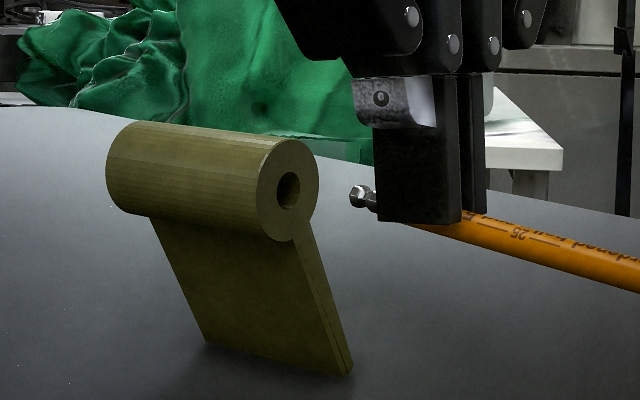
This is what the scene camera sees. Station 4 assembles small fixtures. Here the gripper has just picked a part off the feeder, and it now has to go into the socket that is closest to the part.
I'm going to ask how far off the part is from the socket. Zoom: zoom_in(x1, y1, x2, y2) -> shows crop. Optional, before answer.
zoom_in(240, 80, 390, 230)
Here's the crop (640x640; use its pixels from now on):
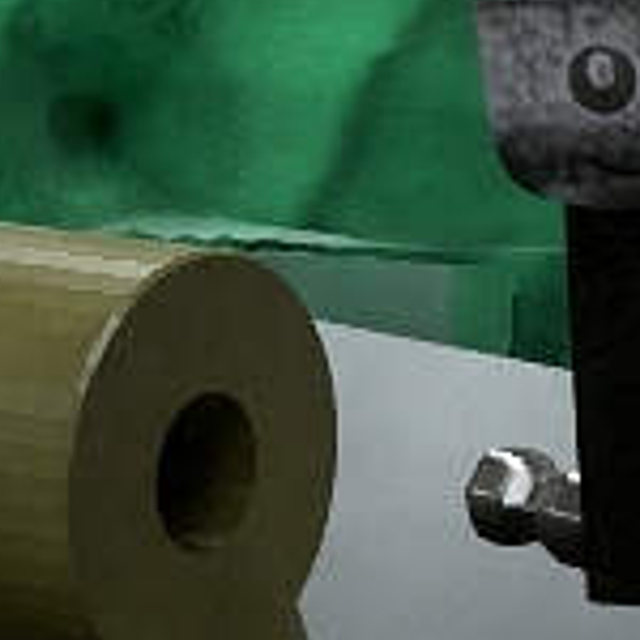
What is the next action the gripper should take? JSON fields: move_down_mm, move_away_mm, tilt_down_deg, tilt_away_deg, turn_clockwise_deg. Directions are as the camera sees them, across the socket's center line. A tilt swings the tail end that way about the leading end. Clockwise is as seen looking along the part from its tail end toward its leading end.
{"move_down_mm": 1.7, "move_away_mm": 2.9, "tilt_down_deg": -6, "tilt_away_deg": -1, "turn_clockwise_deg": 0}
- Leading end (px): (486, 488)
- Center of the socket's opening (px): (207, 472)
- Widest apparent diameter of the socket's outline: 164 px
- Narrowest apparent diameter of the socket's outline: 99 px
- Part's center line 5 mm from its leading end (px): (551, 507)
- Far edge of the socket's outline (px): (255, 479)
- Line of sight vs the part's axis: 57°
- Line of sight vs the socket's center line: 53°
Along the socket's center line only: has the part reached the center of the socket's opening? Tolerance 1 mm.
No
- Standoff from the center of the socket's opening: 23.9 mm
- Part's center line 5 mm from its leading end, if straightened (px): (552, 498)
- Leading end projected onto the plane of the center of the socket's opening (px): (184, 442)
